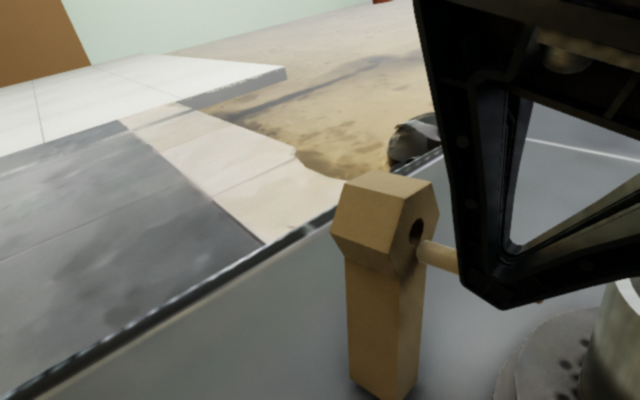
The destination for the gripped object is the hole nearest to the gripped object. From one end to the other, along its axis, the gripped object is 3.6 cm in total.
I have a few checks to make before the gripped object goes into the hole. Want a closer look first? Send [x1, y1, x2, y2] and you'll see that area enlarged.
[390, 190, 490, 290]
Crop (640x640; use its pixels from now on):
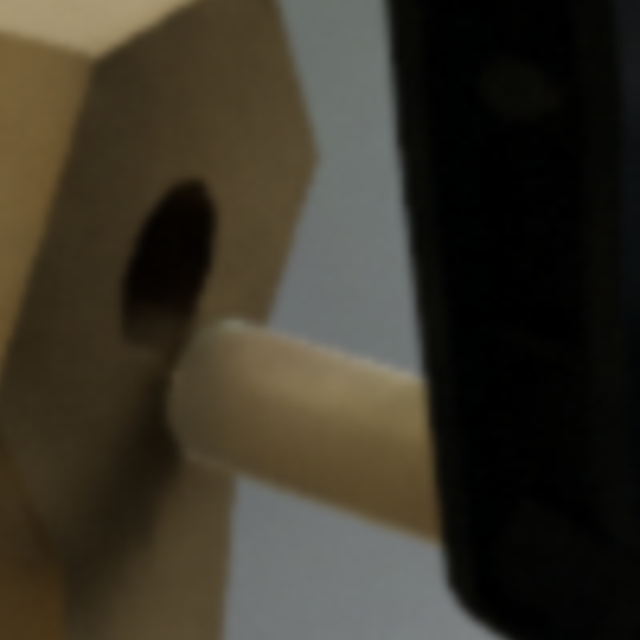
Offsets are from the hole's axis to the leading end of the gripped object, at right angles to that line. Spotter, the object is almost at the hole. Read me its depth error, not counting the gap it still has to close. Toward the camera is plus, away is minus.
-6.0 mm
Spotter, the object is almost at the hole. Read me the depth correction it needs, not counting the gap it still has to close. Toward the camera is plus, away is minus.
+6.0 mm
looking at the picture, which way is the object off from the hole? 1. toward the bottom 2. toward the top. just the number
1
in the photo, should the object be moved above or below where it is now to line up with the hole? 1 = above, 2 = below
1
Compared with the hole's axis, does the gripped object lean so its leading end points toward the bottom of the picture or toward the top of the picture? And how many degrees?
0 degrees
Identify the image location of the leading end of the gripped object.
[196, 383]
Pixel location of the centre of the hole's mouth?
[169, 270]
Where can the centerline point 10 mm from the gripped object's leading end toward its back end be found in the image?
[384, 446]
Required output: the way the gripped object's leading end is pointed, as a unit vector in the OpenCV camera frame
[-0.73, -0.21, 0.65]
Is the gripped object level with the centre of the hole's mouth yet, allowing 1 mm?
Yes
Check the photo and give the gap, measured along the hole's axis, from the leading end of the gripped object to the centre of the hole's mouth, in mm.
0.5 mm
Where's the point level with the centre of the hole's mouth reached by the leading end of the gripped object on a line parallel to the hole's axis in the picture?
[186, 380]
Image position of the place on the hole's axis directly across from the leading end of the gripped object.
[179, 273]
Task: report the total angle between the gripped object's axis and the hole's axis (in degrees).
1 degree
